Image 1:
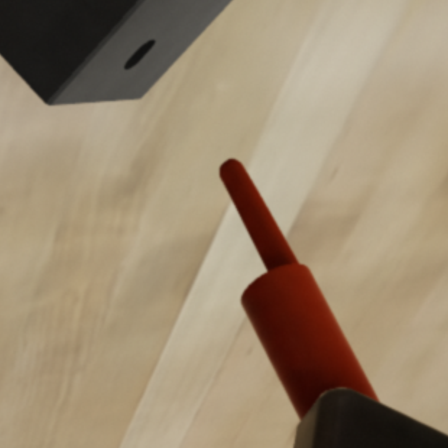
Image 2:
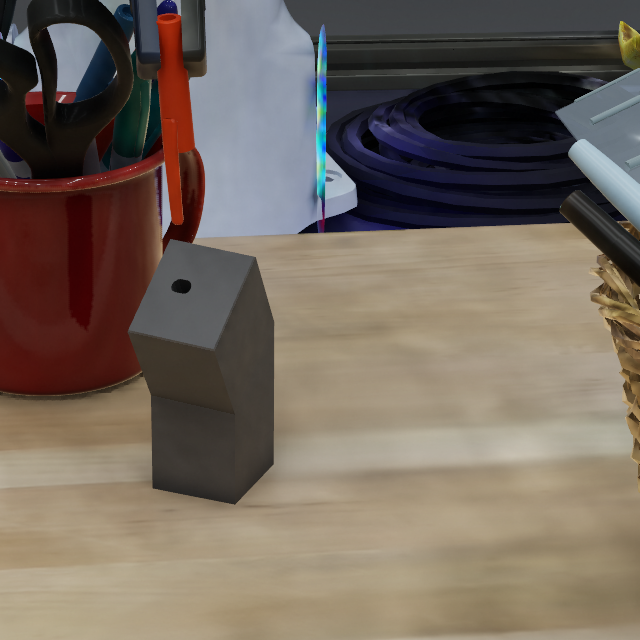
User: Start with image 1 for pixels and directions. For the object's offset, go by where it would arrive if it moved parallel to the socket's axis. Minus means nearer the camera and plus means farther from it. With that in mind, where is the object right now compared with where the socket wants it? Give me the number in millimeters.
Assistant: -7.4 mm
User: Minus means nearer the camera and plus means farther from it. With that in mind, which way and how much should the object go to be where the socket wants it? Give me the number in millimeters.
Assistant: +7.4 mm
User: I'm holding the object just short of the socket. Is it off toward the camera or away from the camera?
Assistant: It's off toward the camera.
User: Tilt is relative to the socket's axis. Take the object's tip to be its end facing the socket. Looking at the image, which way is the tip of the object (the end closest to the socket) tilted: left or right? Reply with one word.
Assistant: right
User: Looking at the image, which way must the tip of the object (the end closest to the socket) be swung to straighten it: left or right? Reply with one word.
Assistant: left
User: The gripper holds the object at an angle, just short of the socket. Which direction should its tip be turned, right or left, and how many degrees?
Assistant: Left, 13 degrees
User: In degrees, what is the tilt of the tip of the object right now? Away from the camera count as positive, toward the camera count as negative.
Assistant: +27°
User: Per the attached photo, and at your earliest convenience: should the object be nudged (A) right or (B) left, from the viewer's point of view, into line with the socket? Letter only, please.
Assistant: A
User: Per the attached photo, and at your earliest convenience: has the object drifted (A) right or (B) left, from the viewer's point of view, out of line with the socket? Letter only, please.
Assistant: B
